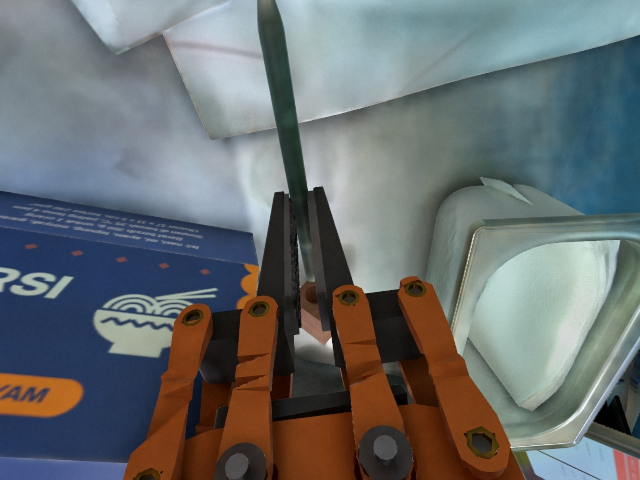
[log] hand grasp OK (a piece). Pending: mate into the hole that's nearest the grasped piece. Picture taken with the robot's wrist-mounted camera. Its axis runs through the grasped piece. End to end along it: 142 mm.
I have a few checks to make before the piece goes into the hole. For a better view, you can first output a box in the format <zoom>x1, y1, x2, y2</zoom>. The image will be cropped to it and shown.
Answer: <zoom>260, 250, 370, 360</zoom>
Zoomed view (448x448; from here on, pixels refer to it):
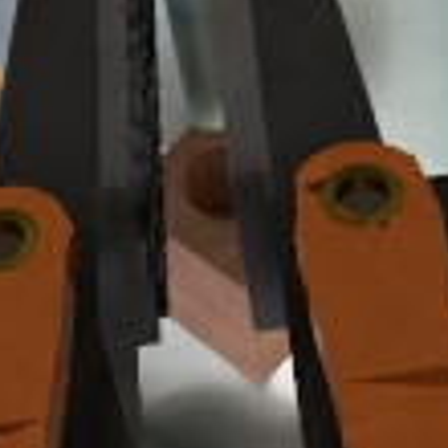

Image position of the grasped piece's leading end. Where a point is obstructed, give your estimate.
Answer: (216, 111)

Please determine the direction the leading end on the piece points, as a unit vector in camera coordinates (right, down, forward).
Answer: [0.09, 0.69, 0.71]

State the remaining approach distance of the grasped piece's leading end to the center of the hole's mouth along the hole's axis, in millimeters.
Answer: 29.6 mm

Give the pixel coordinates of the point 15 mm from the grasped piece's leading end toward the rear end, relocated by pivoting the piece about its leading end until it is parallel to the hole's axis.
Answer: (207, 45)

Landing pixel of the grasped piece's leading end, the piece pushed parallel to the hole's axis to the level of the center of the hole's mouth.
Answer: (231, 221)

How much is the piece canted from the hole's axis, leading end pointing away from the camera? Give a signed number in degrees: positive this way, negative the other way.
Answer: -4

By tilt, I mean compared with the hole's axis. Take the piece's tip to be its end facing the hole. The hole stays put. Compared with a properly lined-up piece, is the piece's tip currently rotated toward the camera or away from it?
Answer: The tip is rotated 4° toward the camera.

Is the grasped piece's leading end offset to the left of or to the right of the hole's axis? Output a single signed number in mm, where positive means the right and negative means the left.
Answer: 0.2

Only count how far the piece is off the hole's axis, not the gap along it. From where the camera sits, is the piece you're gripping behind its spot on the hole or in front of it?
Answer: In front

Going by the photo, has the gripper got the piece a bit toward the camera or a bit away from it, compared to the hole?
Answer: A bit toward the camera, 7.1 mm.
